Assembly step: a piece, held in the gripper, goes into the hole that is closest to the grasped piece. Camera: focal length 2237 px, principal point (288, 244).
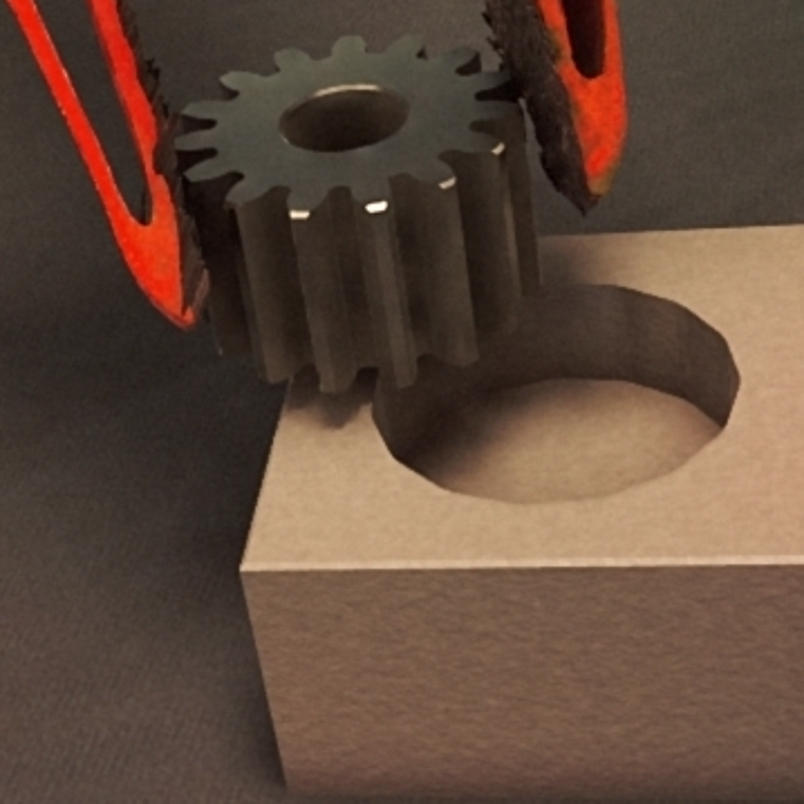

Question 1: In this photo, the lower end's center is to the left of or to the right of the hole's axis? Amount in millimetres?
20.4 mm left

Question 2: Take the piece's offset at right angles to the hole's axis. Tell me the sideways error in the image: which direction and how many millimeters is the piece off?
Left, 20.4 mm
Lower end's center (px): (371, 292)
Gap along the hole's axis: 6.3 mm
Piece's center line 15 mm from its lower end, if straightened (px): (354, 191)

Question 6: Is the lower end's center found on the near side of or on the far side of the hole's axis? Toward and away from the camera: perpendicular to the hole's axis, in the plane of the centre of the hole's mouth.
Far side

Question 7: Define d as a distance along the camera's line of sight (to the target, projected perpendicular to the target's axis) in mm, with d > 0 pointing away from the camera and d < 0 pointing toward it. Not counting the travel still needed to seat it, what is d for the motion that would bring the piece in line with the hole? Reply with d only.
-16.0
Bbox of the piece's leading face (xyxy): [206, 201, 541, 393]
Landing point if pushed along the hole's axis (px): (378, 333)
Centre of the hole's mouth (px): (553, 386)
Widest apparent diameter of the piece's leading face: 338 px
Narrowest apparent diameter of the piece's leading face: 188 px
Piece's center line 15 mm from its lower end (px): (355, 191)
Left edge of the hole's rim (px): (371, 411)
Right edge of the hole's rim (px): (737, 361)
